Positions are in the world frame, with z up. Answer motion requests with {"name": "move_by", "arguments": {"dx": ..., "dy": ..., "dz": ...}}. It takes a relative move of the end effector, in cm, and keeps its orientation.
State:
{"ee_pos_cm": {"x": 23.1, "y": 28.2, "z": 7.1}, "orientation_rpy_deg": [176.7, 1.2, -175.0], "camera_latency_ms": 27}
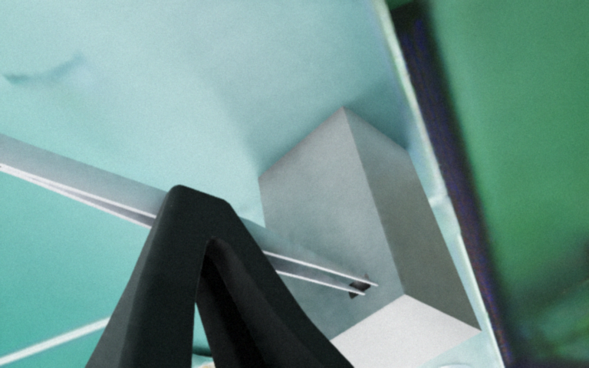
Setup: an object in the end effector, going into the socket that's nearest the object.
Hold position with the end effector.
{"name": "move_by", "arguments": {"dx": 0.0, "dy": 0.0, "dz": 0.0}}
